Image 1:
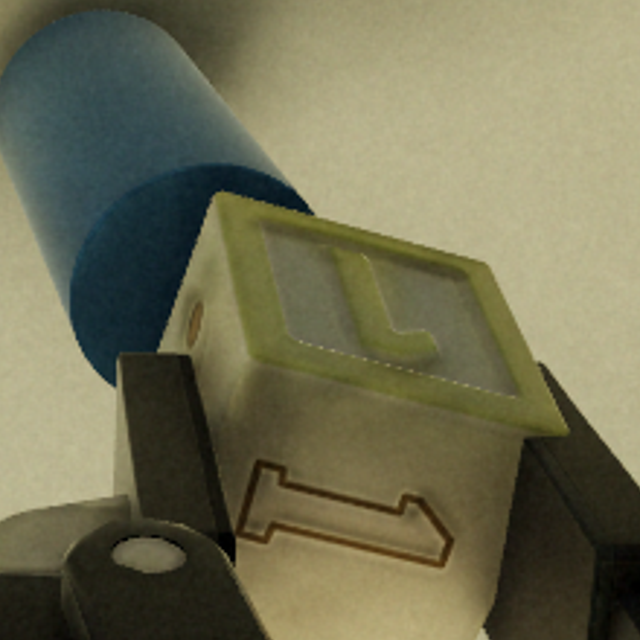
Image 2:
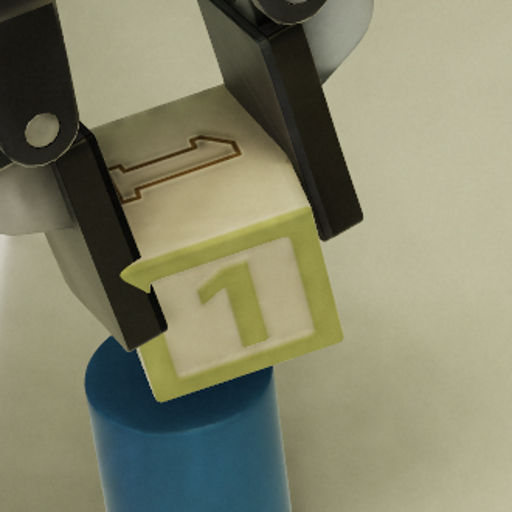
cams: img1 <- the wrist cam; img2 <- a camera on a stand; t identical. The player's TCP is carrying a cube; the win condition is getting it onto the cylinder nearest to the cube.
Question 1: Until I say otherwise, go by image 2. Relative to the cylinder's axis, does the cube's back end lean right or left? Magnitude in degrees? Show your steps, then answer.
Leading end at (223, 305)
30 mm back along its center line: (183, 168)
If it were straight, that would be at (201, 147)
The difference has a component of 21.1 px left
At about 6.95 px/mm, that's 21.1 / 6.95 = 3.0 mm
Its back end leans asin(3.0 / 30) = 6° that way, so its leading end points right
=> left, 6°

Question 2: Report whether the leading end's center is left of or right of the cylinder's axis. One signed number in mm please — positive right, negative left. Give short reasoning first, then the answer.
Leading end at (223, 305), cylinder at (177, 369)
Gap along the axis ≈ 10.3 mm
Pushed straight on, it lands at (230, 357)
Its miss has a component of 54.3 px right
Scale that way ≈ 6.61 px/mm
Offset = 54.3 / 6.61 = 8.2 mm
=> 8.2

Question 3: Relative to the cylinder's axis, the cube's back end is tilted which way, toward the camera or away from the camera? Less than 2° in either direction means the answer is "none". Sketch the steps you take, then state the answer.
Leading end at (223, 305)
30 mm back along its center line: (183, 168)
If it were straight, that would be at (201, 147)
The difference has a component of 16.1 px toward the camera
At about 4.21 px/mm, that's 16.1 / 4.21 = 3.8 mm
Its back end leans asin(3.8 / 30) = 7° that way, so its leading end points away from the camera
=> toward

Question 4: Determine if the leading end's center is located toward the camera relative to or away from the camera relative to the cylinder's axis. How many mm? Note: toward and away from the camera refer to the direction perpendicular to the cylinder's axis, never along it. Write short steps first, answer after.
Image 2: leading end at (223, 305), cylinder at (177, 369)
Image 1: leading end at (303, 351), cylinder at (203, 292)
Let g be the gap along the axis, d the offset away from image 2's camera, and s the offset to the right in image 2
s ≈ 8.2 mm
In image 2 it looks 8.5 mm out along the axis: 0.76 g + 0.65 d - 0.01 s = 8.5
In image 1 it looks 10.2 mm out along the axis: 0.49 g - 0.51 d + 0.71 s = 10.2
Solving: g = 10.2 mm, d = 1.2 mm
=> away, 1.2 mm

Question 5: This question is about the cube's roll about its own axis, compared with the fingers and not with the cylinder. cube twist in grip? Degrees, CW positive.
+14°

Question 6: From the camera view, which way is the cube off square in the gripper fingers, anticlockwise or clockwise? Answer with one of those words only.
clockwise

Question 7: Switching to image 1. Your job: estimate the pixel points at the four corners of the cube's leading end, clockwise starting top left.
(214, 186), (493, 255), (386, 503), (122, 443)

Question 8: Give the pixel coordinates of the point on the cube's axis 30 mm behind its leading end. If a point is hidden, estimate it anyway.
(357, 533)

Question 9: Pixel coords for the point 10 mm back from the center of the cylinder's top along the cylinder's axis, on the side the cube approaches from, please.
(228, 334)

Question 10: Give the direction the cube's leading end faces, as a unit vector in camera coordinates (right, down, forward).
[-0.02, -0.41, 0.91]

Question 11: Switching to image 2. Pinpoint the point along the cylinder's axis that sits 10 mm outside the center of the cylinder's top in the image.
(170, 319)

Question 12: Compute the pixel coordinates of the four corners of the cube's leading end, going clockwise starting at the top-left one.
(105, 269), (285, 205), (346, 343), (158, 409)

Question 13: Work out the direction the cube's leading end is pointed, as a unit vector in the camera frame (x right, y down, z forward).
[0.24, 0.65, 0.72]

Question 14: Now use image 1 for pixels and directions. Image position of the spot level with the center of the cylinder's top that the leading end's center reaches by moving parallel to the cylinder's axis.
(275, 308)

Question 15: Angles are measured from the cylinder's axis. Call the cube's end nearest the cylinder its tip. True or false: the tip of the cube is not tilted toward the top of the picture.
False

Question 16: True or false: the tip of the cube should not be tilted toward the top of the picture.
True
